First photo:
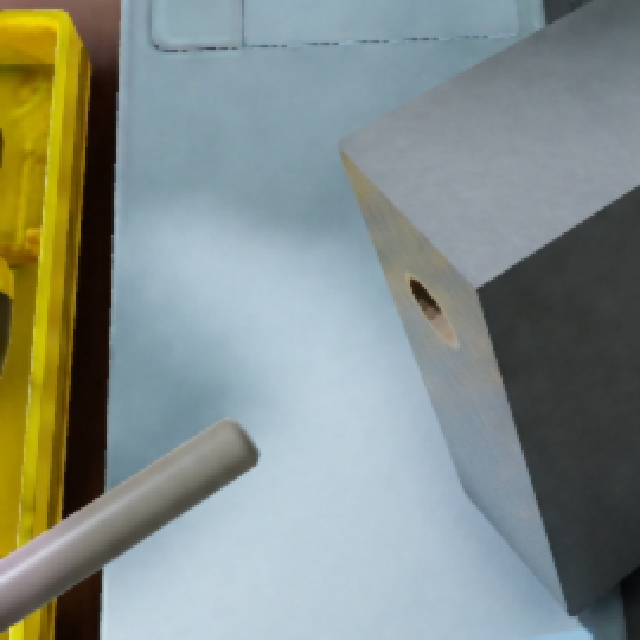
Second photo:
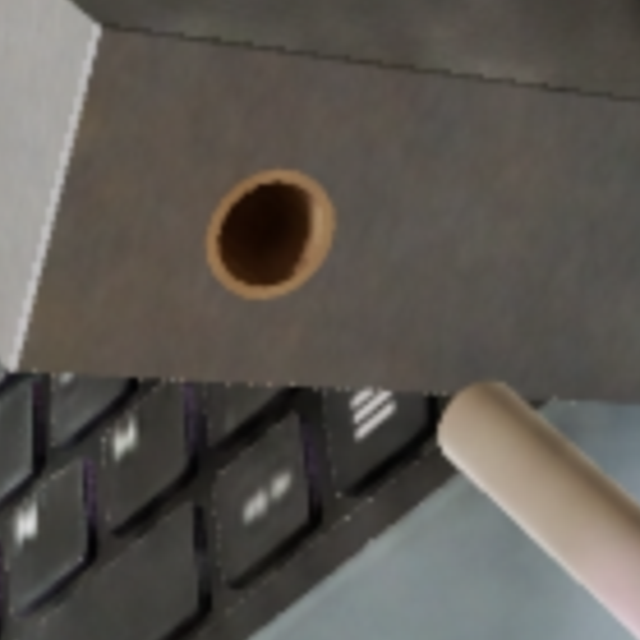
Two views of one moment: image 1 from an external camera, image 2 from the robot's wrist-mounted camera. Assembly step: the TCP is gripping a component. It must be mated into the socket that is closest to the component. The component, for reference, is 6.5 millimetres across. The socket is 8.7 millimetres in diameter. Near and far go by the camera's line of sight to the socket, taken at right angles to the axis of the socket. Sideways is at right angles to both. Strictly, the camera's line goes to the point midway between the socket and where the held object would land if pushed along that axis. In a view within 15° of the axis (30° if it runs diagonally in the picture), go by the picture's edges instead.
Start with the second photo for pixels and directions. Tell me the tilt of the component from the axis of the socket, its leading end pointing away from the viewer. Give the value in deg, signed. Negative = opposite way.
-7.4

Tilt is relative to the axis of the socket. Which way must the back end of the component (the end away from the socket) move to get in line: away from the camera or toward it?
Toward it

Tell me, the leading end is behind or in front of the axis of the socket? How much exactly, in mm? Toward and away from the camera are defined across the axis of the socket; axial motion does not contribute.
behind, 9 mm

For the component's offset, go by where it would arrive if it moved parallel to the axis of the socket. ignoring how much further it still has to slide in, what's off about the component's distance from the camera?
it's too far
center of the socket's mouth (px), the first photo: (431, 310)
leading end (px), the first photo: (248, 436)
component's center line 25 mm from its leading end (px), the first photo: (34, 575)
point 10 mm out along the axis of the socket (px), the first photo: (354, 360)
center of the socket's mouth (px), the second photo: (271, 234)
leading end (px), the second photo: (470, 414)
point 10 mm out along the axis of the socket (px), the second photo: (323, 281)
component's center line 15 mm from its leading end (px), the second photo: (584, 519)
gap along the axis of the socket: 23 mm
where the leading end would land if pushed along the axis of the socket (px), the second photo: (340, 297)
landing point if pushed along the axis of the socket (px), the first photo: (422, 325)
